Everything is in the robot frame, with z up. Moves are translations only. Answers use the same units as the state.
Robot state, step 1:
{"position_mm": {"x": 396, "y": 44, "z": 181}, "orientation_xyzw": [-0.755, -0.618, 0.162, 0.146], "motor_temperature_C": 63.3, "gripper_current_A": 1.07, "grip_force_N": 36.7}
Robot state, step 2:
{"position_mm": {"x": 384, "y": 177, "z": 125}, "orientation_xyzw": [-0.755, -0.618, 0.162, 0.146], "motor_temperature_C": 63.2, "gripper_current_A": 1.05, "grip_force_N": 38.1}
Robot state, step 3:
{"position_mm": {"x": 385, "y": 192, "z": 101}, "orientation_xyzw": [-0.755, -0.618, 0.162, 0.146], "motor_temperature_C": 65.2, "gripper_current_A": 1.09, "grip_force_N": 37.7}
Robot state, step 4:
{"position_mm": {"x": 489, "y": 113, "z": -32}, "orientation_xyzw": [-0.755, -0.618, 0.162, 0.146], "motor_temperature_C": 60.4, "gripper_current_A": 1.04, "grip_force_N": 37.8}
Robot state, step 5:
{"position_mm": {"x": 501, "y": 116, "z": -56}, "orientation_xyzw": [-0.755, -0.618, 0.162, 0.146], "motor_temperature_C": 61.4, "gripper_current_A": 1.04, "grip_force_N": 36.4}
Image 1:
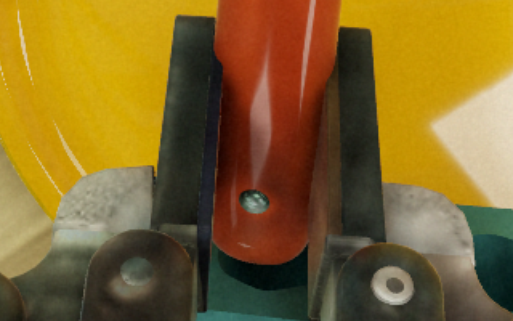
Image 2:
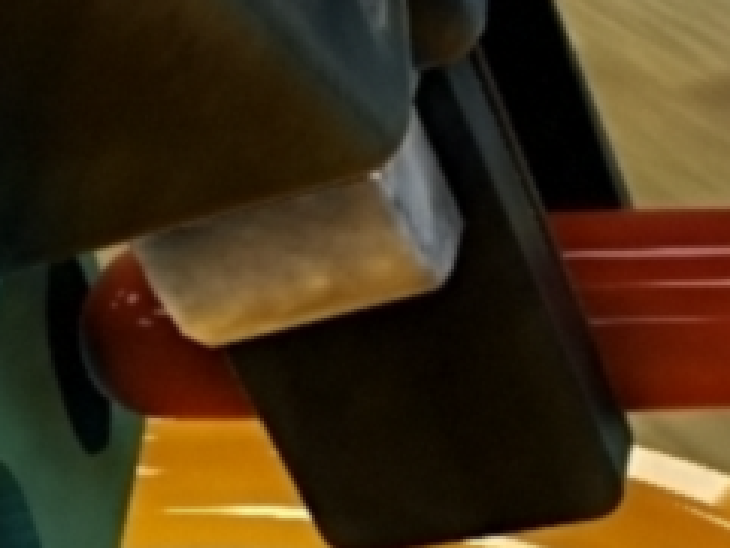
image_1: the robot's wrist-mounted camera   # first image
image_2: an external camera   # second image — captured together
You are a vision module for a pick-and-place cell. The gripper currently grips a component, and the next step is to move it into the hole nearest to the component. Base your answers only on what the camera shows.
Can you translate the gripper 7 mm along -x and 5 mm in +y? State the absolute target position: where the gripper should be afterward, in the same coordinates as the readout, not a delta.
{"x": 494, "y": 121, "z": -56}
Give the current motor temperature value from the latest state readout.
61.4 C
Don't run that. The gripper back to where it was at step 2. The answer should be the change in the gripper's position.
{"x": -117, "y": 61, "z": 181}
